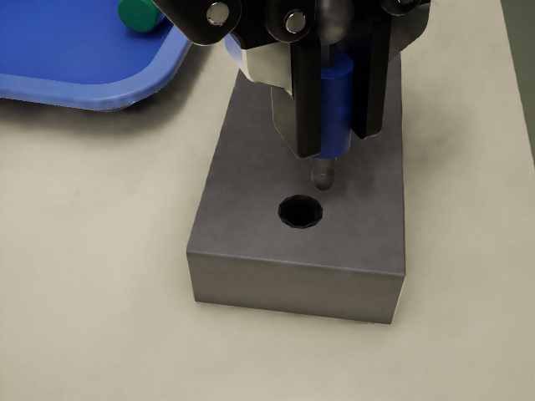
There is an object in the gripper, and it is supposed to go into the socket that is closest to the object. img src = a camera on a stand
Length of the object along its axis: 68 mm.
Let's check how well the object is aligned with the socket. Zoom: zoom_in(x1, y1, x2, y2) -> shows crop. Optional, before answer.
zoom_in(260, 100, 410, 250)
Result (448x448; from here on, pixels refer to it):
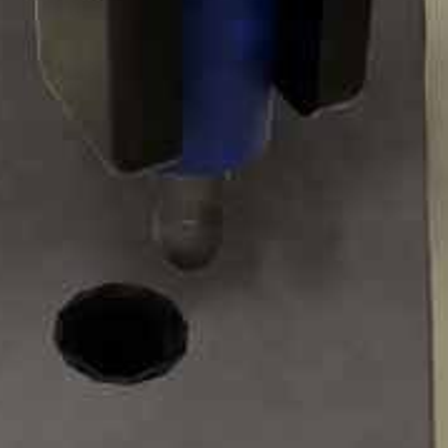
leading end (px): [190, 257]
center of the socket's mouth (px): [121, 332]
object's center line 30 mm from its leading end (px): [193, 32]
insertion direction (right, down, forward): [0.01, 0.67, 0.74]
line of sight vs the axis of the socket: 41°
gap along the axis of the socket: 8 mm
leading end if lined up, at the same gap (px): [123, 287]

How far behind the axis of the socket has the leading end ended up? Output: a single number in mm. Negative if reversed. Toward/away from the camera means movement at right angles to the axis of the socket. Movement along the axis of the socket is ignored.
5

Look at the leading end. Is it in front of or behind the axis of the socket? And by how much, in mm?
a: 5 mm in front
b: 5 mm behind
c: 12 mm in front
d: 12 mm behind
b

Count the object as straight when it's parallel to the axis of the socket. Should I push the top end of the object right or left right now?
Right

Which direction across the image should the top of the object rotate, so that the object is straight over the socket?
Right
